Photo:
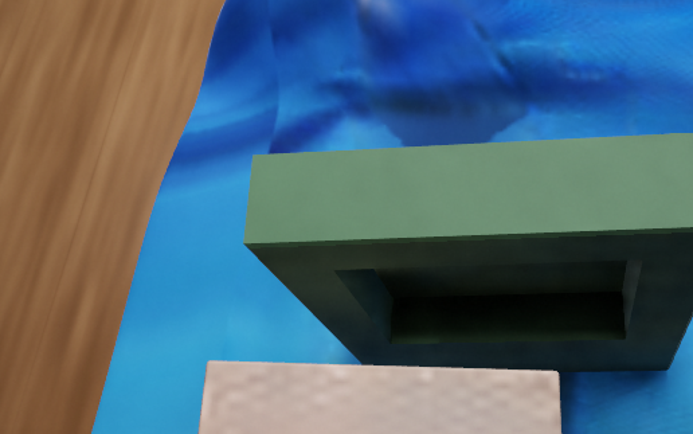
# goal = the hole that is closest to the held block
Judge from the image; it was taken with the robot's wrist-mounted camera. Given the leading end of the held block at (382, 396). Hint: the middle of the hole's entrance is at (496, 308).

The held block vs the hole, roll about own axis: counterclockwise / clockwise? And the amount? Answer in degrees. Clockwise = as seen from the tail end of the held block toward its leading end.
Clockwise, 11.8 deg

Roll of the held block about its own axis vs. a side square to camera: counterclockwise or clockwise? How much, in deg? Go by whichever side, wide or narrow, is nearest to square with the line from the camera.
Clockwise, 0.3 deg

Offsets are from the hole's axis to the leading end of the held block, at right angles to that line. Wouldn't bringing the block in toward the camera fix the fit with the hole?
No

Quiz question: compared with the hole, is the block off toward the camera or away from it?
Toward it

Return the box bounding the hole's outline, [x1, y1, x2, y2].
[332, 259, 642, 344]

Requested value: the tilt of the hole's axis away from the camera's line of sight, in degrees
74.4 deg

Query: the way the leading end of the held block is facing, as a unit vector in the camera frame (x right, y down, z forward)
[0.02, -0.91, 0.41]

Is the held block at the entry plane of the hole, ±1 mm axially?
No

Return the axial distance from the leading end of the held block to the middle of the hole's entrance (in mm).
22 mm
